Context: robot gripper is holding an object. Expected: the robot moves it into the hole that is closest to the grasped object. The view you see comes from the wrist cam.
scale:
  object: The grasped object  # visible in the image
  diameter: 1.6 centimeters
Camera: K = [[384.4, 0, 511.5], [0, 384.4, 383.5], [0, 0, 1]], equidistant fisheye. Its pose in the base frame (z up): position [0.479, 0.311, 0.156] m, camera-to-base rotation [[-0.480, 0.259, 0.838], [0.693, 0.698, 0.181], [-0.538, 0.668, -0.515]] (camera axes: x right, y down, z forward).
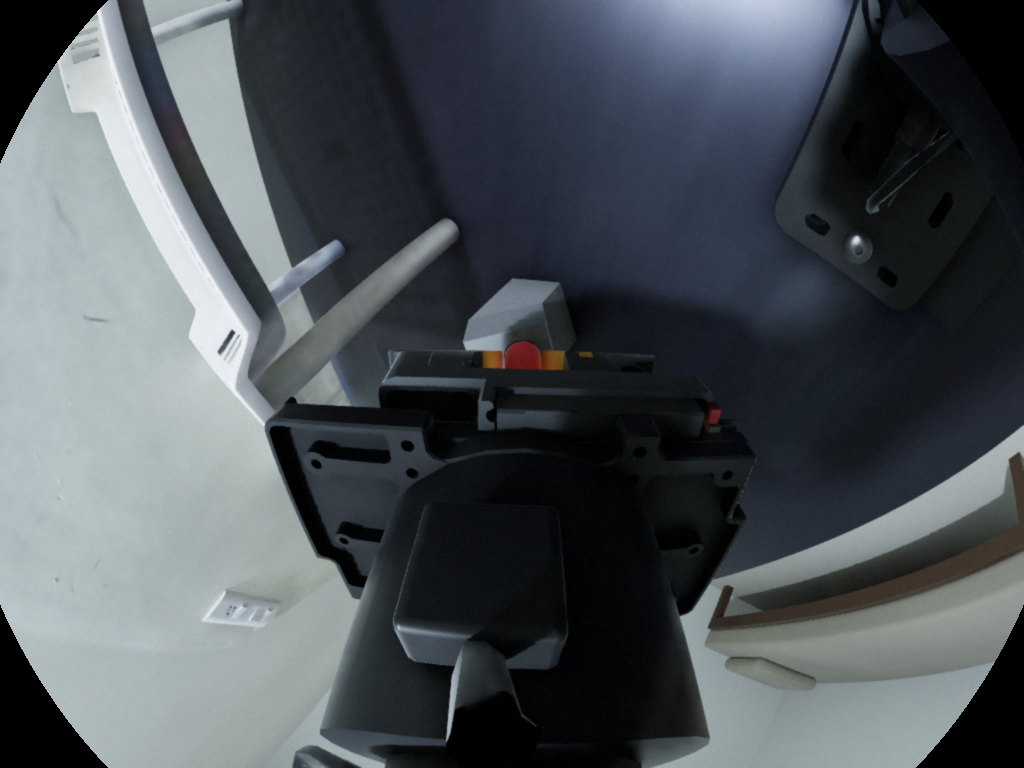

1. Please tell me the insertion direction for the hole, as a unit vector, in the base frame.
[0.53, -0.24, -0.81]
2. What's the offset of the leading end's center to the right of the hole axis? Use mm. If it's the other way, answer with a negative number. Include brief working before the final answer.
Leading end at (522, 356), hole at (522, 356)
Gap along the axis ≈ 10.9 mm
Pushed straight in, it lands at (522, 344)
Its miss has a component of 0.6 px to the right
Scale that way ≈ 2.12 px/mm
Offset = 0.6 / 2.12 = 0.3 mm
Final answer: +0.3
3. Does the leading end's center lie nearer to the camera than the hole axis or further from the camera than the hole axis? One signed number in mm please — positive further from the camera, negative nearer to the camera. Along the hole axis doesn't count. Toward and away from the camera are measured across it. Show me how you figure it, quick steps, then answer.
Leading end at (522, 356), hole at (522, 356)
Gap along the axis ≈ 10.9 mm
Pushed straight in, it lands at (522, 344)
Its miss has a component of 11.7 px nearer to the camera
Scale that way ≈ 1.83 px/mm
Offset = 11.7 / 1.83 = 6.4 mm
Final answer: -6.4
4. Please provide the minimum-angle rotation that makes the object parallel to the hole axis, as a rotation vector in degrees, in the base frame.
[-1, 0, 0]
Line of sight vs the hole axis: 31 degrees
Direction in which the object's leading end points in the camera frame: [0.03, -0.57, 0.82]
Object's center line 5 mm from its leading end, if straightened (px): (523, 362)
